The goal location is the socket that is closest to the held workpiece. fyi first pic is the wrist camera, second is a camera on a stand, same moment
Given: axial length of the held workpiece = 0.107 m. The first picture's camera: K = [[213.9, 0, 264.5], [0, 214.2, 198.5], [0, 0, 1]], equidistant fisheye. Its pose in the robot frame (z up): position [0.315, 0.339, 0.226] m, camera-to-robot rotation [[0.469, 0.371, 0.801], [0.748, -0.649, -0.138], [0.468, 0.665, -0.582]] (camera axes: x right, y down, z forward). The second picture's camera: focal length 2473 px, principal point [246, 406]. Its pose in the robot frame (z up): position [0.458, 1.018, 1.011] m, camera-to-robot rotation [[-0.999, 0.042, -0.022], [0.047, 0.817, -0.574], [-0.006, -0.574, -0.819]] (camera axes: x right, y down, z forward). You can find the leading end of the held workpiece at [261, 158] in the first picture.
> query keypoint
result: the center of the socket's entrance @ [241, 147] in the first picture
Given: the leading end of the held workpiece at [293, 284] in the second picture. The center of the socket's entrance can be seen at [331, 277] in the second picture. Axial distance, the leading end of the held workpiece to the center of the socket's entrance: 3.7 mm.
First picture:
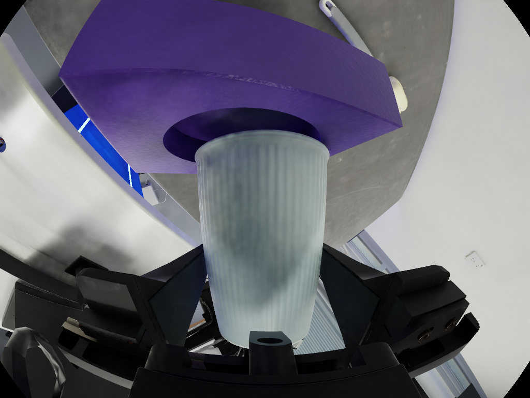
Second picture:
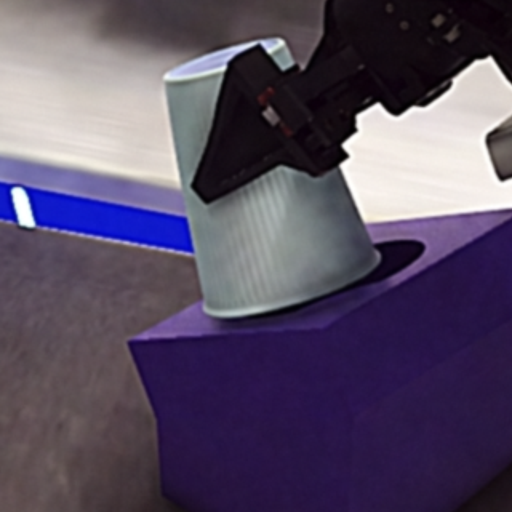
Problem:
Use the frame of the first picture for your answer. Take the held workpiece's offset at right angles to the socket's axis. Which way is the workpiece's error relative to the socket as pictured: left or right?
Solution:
Right
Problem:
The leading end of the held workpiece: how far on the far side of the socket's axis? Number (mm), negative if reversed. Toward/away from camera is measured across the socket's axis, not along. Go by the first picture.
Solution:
13
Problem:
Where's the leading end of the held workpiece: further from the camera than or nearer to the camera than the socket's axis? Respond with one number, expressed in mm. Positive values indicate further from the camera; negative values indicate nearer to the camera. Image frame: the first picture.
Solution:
13
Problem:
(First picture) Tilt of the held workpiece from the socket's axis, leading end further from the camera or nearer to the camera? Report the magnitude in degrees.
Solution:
3 degrees further
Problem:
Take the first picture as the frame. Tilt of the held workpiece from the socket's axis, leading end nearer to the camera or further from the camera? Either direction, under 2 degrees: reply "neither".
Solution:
further
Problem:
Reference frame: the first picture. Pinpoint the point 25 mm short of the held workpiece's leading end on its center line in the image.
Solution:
[261, 198]
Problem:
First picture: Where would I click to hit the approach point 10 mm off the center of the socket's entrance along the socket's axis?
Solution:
[241, 163]
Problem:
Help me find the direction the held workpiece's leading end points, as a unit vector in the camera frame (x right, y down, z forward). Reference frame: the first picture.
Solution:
[-0.02, -0.99, 0.15]
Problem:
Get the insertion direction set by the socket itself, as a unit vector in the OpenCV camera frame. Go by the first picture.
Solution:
[-0.03, -1.00, 0.10]
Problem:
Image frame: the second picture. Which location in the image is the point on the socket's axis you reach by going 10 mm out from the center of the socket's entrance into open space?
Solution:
[324, 257]
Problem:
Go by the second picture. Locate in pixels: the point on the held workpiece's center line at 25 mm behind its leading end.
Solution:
[277, 232]
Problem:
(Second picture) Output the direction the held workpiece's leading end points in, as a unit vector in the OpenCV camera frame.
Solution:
[0.29, 0.92, 0.27]
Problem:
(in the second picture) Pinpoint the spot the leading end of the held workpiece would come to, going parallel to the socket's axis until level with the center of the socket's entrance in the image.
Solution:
[296, 292]
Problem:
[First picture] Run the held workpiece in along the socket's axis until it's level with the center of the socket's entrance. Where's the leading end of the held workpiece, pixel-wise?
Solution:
[261, 153]
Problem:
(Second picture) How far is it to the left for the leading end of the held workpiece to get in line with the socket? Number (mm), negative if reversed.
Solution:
-17
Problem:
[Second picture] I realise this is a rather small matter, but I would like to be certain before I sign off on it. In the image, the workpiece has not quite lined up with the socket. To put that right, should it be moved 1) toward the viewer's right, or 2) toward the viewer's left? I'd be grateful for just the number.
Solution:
1
